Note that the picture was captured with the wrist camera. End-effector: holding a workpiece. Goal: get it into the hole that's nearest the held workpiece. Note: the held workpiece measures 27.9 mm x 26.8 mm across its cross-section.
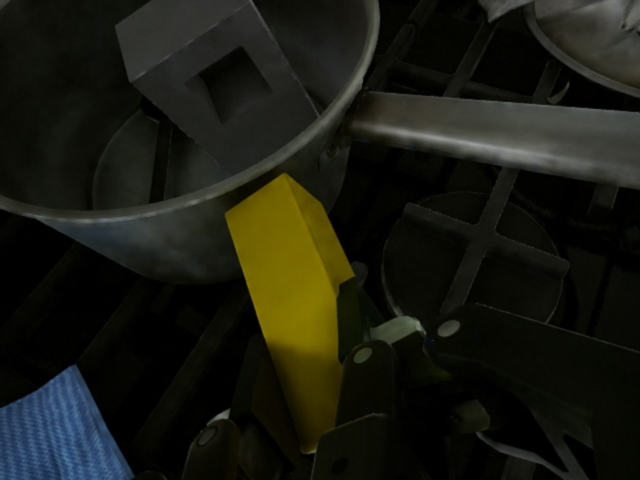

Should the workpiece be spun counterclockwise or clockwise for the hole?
Clockwise
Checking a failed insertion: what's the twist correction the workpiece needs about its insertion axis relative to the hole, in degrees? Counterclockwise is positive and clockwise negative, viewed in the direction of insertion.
-6°
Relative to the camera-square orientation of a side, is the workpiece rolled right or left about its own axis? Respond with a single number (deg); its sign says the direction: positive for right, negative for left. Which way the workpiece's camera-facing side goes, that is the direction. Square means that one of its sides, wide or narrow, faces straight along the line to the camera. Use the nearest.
-21
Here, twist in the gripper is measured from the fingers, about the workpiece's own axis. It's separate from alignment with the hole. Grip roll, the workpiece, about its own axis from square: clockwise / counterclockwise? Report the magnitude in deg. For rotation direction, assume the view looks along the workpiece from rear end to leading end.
3 degrees counterclockwise
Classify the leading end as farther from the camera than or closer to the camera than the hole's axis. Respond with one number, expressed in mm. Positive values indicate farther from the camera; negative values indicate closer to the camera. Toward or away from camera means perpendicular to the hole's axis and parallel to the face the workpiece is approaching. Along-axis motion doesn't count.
-1.9
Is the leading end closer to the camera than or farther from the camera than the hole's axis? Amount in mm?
1.9 mm closer
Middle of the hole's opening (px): [230, 87]
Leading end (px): [274, 207]
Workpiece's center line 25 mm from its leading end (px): [296, 263]
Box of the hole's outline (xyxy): [183, 44, 274, 125]
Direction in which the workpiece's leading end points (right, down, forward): [-0.35, -0.80, 0.49]
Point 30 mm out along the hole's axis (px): [250, 134]
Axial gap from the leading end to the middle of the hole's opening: 69.8 mm
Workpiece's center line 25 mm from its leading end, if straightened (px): [297, 263]
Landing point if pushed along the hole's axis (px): [224, 86]
